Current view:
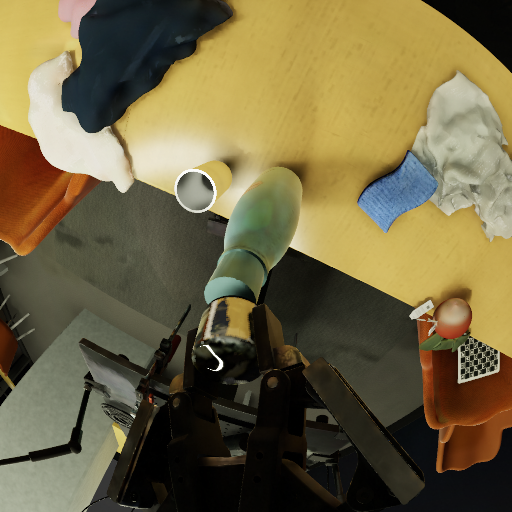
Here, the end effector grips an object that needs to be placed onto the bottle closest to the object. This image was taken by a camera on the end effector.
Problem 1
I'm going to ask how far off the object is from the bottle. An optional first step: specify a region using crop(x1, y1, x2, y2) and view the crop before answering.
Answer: crop(180, 250, 320, 390)
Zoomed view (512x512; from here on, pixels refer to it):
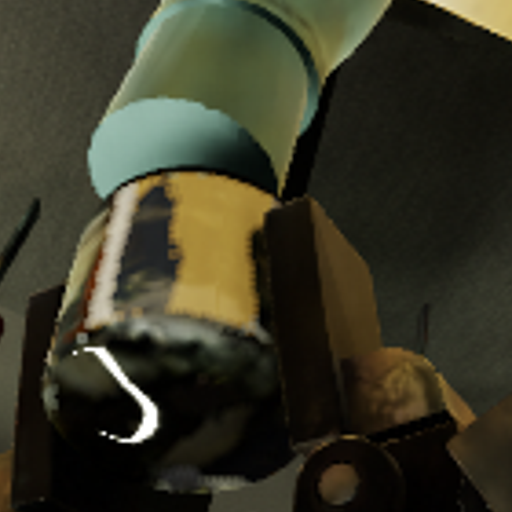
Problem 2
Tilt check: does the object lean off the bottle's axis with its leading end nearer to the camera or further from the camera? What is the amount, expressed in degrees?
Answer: further, 6°
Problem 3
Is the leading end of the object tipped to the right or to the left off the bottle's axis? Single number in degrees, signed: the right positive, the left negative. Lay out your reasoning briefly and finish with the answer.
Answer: Leading end at (198, 256)
30 mm back along its center line: (183, 400)
If it were straight, that would be at (142, 400)
The difference has a component of 37.2 px to the right
At about 7.37 px/mm, that's 37.2 / 7.37 = 5.0 mm
Its rear end leans asin(5.0 / 30) = 10° that way, so its leading end points to the left
=> -10
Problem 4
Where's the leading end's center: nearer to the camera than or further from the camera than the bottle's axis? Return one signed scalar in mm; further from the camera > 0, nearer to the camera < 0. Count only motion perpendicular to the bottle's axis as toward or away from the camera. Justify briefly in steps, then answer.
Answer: Leading end at (198, 256), bottle at (181, 181)
Gap along the axis ≈ 8.8 mm
Pushed straight on, it lands at (211, 220)
Its miss has a component of 24.8 px further from the camera
Scale that way ≈ 4.43 px/mm
Offset = 24.8 / 4.43 = 5.6 mm
=> 5.6
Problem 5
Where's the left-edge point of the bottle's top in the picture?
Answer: (90, 142)
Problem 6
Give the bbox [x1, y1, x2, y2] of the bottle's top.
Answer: [88, 99, 277, 253]
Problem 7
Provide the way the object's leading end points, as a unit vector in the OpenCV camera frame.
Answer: [0.00, -0.46, 0.89]
